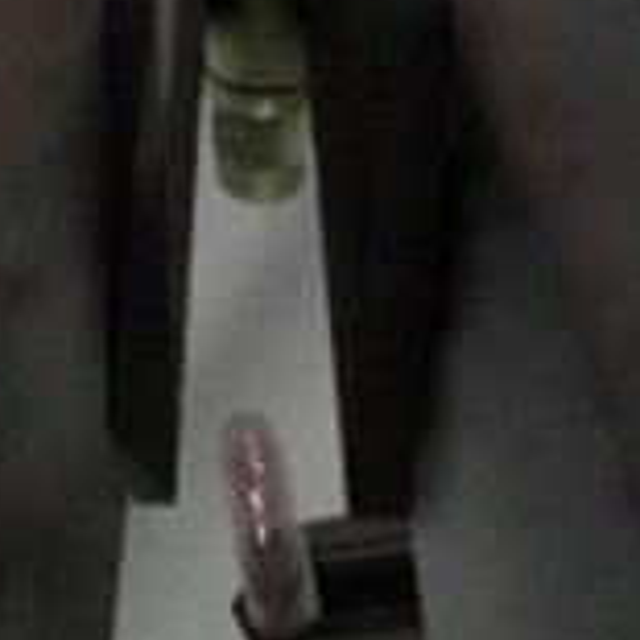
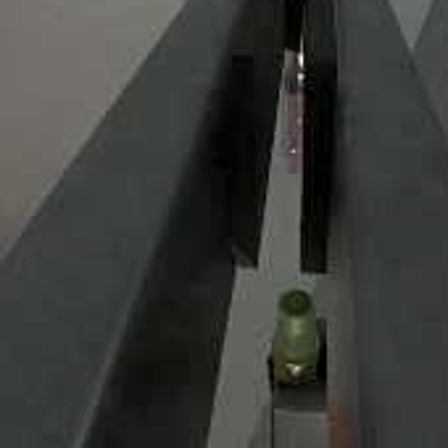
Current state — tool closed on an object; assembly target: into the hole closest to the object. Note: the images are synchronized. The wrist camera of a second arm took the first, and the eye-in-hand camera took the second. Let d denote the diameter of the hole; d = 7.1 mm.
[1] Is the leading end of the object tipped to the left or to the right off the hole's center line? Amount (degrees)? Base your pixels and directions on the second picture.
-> Left, 1°
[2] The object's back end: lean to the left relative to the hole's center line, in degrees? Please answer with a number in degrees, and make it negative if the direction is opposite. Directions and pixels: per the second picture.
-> -1
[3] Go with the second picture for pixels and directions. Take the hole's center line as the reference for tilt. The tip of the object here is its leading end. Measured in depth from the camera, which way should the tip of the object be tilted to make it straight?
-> Toward the camera
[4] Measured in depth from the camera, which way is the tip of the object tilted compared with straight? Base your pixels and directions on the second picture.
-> Away from the camera
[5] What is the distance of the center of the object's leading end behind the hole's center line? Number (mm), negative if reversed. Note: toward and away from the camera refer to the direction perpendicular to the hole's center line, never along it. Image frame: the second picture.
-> +1.6
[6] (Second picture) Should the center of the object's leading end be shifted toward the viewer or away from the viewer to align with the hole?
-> Toward
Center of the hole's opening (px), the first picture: [261, 178]
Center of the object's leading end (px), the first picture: [245, 431]
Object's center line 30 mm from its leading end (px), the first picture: [285, 621]
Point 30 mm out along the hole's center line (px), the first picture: [260, 414]
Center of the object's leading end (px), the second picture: [297, 166]
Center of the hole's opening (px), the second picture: [295, 302]
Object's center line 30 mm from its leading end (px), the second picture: [300, 41]
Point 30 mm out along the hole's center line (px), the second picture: [297, 180]
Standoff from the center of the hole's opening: 32.4 mm
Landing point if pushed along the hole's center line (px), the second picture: [296, 297]
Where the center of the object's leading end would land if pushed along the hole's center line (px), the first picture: [244, 178]
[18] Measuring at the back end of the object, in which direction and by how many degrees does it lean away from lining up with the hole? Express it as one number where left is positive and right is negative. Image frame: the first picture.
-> -9°
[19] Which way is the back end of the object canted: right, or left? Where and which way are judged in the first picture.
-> It's canted right.
